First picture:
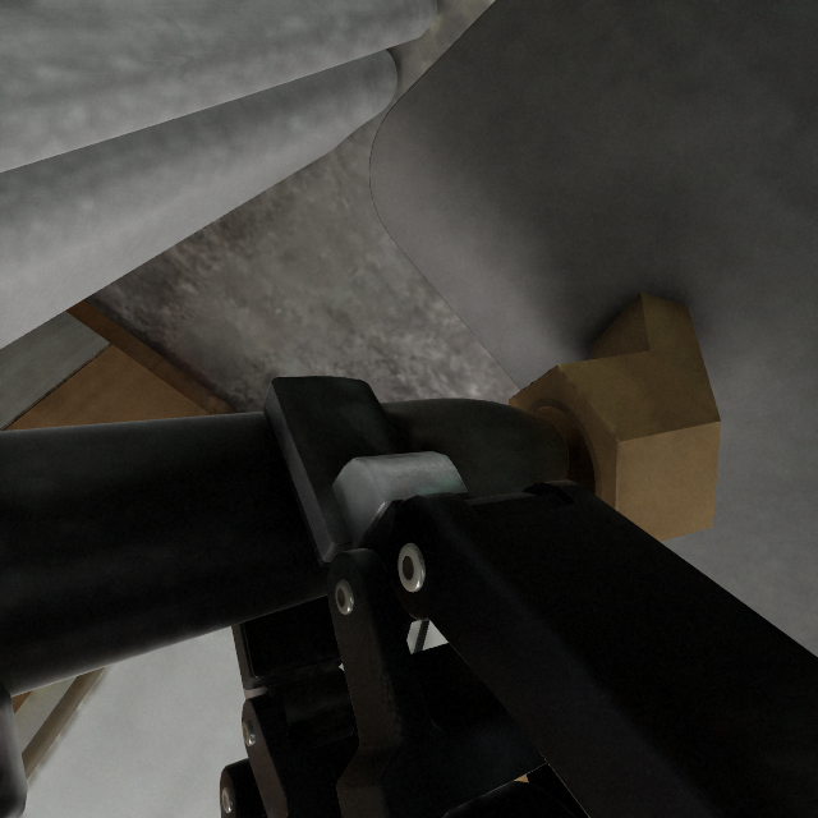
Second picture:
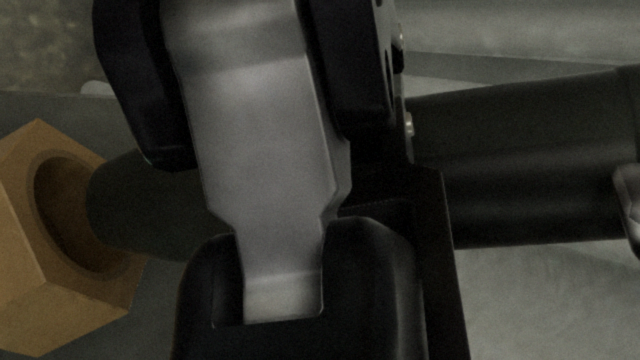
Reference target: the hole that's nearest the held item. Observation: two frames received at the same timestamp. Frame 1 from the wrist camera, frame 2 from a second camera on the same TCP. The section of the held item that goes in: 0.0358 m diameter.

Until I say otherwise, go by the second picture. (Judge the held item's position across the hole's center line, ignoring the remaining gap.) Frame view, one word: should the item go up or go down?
up

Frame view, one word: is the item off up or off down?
down

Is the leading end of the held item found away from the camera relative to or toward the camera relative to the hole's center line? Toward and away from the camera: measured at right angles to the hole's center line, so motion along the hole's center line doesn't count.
away

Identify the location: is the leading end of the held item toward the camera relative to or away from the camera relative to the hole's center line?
away

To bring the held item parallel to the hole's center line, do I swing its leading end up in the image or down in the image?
down

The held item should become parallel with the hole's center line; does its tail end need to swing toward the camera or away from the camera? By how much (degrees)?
away, 6.1°

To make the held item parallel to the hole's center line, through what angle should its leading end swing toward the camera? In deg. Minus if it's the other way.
6.1
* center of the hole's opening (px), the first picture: (555,467)
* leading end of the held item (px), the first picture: (535,456)
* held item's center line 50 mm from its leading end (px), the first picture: (404,482)
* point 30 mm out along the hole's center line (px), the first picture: (464,487)
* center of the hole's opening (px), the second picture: (83,213)
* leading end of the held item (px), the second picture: (108,205)
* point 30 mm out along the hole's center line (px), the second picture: (169,167)
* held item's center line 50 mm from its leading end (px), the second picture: (270,189)
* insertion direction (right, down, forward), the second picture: [-0.87, 0.44, 0.23]
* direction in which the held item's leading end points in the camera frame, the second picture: [-0.96, 0.10, 0.27]
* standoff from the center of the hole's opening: 5.6 mm
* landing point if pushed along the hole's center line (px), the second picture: (93,214)
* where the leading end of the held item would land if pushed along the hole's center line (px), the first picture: (551,452)
